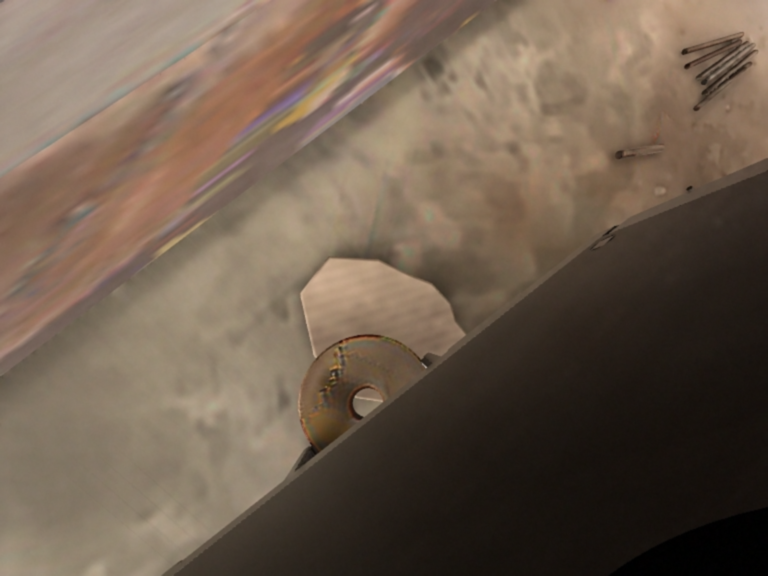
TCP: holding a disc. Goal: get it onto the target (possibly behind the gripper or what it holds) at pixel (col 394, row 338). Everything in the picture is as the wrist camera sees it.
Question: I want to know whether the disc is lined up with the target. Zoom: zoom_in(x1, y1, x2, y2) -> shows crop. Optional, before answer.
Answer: zoom_in(140, 116, 600, 576)
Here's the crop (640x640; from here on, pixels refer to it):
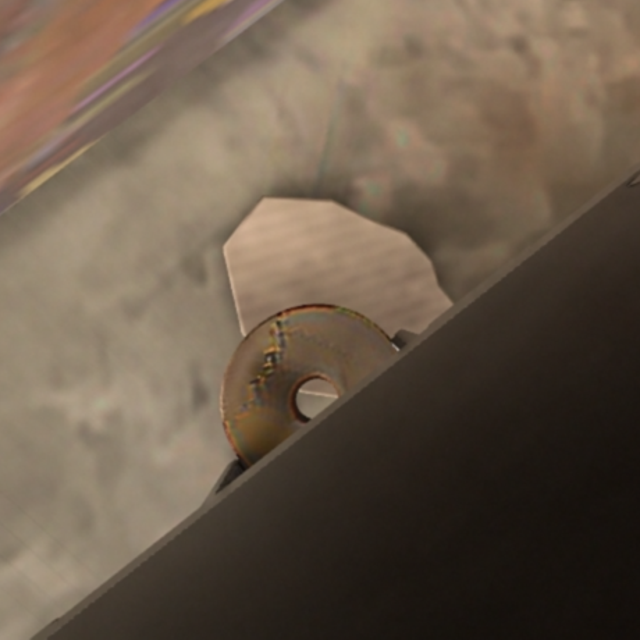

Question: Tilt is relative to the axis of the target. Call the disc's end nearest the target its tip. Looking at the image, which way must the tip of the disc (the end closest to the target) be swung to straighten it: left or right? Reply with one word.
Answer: left

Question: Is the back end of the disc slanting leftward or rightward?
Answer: It slants leftward.

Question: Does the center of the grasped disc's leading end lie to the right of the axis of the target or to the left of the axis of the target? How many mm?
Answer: left, 24.0 mm

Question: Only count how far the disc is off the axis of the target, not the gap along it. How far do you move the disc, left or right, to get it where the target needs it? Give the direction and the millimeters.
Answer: 24.0 mm right

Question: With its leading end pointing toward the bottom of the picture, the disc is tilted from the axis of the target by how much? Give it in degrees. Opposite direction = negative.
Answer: 1

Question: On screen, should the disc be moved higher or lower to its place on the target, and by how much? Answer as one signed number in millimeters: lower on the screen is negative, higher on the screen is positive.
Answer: +26.2 mm

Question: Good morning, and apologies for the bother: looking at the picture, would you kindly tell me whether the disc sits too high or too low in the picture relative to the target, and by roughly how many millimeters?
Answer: Too low, by 26.2 mm

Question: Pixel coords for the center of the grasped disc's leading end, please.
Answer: (316, 398)

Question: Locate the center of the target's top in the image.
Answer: (354, 309)

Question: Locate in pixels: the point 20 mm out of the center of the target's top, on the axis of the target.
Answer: (365, 317)

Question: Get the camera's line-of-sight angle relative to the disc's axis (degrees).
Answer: 19°

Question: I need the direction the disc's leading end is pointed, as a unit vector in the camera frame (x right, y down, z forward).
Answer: [-0.09, 0.01, 1.00]

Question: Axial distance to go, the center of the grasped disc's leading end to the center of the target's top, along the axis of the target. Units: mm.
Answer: 37.6 mm

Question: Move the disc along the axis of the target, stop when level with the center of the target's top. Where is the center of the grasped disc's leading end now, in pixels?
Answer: (303, 368)
